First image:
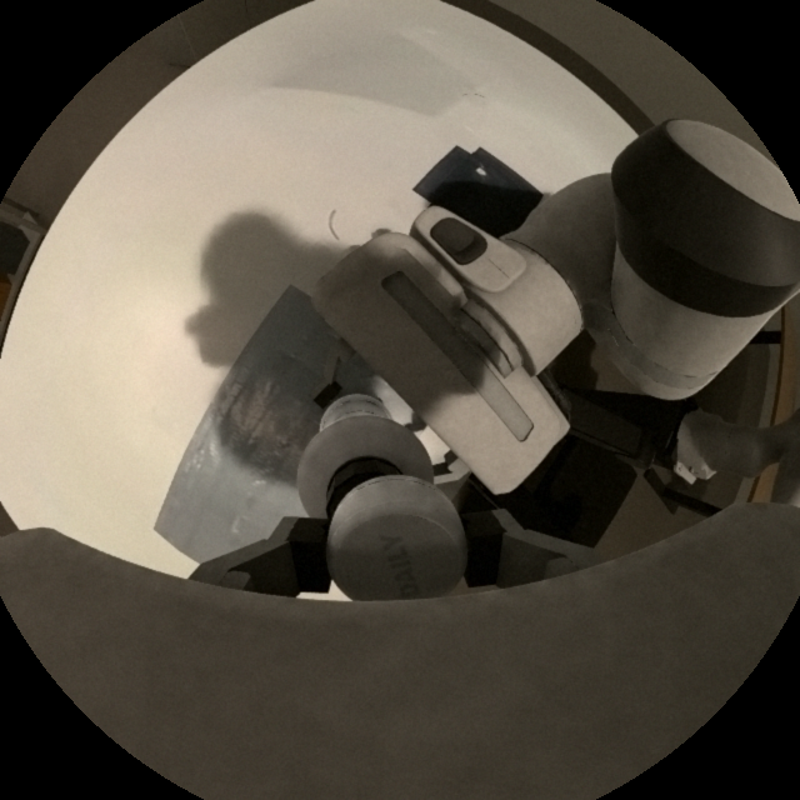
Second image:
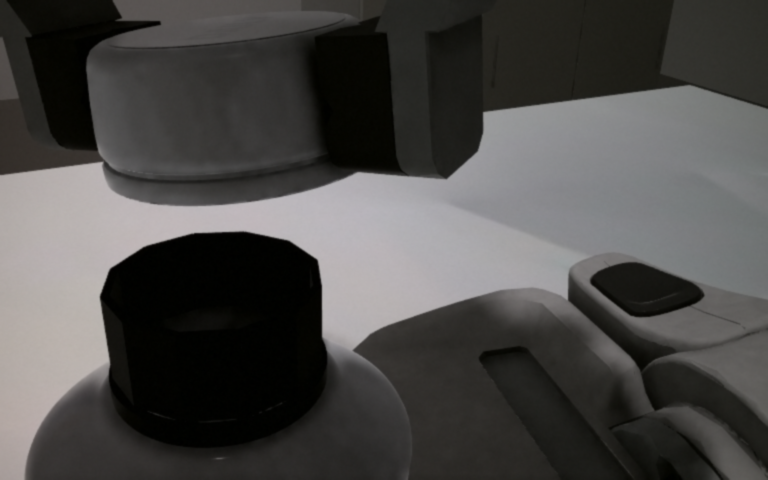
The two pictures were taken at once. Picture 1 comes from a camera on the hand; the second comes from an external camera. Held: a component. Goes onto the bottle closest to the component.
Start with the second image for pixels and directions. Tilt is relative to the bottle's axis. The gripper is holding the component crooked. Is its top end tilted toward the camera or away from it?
away

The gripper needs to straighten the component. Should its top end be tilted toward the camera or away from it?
toward

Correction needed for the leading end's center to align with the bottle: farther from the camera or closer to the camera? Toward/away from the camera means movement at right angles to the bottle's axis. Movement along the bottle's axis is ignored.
farther

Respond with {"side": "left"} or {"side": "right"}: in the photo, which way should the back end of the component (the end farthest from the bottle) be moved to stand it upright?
{"side": "right"}

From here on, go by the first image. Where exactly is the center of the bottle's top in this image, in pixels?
[371, 513]

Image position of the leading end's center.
[395, 533]

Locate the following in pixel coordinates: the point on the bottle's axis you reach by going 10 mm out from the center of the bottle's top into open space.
[374, 526]

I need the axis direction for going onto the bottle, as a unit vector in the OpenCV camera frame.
[-0.17, -0.09, 0.98]

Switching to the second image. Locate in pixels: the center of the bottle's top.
[214, 277]

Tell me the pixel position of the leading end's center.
[248, 159]

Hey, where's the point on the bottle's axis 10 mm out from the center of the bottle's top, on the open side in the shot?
[210, 220]

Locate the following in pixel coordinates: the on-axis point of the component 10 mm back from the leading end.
[238, 91]

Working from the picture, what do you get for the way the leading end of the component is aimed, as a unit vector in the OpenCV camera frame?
[0.08, 0.92, 0.39]

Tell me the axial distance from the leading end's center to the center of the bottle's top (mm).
20

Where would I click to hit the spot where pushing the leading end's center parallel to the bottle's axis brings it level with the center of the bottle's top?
[255, 279]

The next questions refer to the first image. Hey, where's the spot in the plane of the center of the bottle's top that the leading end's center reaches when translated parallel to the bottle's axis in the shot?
[387, 507]

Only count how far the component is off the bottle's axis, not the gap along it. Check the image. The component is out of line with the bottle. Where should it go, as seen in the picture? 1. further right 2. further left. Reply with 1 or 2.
2

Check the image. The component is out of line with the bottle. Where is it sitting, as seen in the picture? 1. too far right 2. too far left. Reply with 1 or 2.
1
